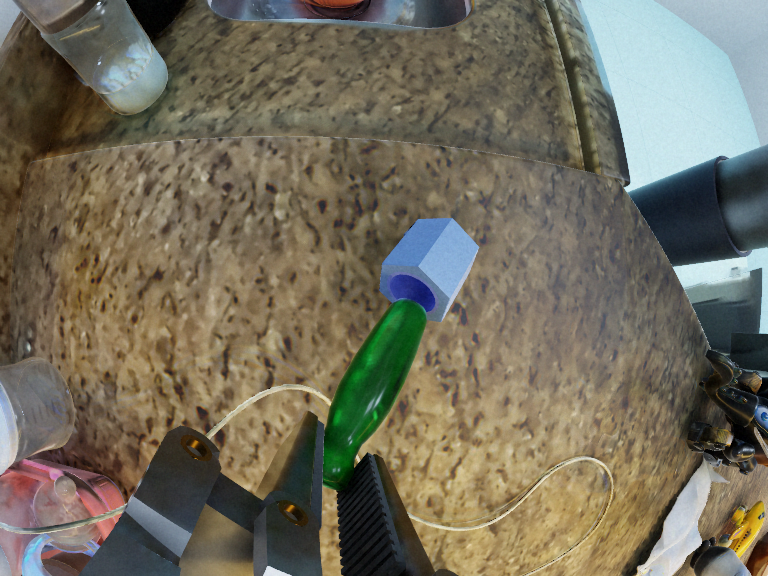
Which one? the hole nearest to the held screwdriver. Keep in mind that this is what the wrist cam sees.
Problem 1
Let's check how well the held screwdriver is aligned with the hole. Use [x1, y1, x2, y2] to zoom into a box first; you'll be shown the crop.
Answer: [250, 220, 510, 480]
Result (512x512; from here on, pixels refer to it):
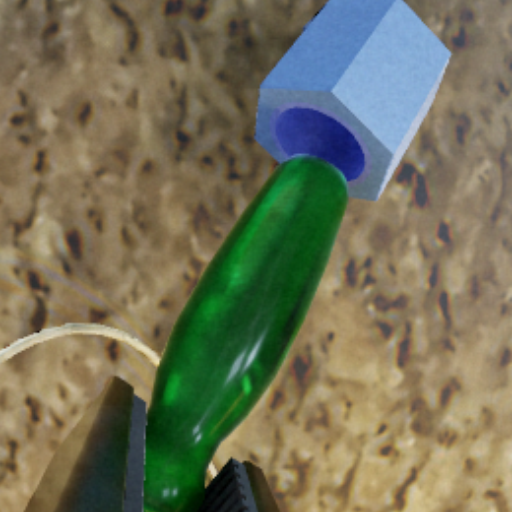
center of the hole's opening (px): (319, 146)
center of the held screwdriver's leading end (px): (318, 172)
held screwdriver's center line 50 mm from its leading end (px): (222, 356)
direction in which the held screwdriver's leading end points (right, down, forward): [0.42, -0.70, 0.57]
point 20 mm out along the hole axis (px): (277, 206)
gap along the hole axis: 6 mm
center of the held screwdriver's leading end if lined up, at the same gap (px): (306, 164)
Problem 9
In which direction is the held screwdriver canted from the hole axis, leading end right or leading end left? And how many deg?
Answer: left, 5 degrees
